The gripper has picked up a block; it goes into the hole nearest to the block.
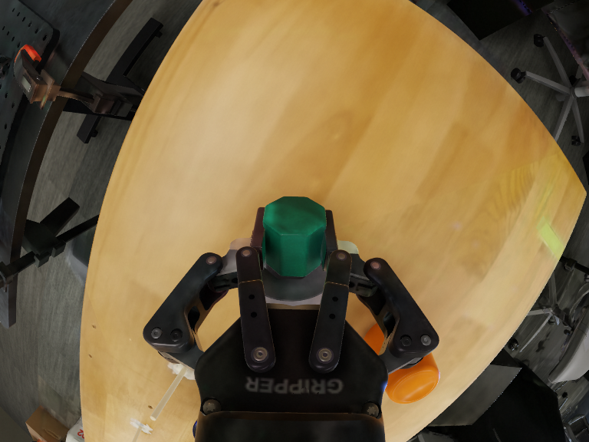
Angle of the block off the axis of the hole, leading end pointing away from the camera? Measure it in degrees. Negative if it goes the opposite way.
0.9
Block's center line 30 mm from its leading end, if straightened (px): (294, 222)
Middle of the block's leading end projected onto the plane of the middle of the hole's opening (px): (293, 259)

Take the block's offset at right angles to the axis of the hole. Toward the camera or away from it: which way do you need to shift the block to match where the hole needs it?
Away

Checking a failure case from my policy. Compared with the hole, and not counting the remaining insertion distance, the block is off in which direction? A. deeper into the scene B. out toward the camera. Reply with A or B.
B
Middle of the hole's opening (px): (290, 257)
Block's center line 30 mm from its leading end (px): (294, 223)
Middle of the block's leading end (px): (293, 255)
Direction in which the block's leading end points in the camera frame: [-0.03, 0.77, 0.64]

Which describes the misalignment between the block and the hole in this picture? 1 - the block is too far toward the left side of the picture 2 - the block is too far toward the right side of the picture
2

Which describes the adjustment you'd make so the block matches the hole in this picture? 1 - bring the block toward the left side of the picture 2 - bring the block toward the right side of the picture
1
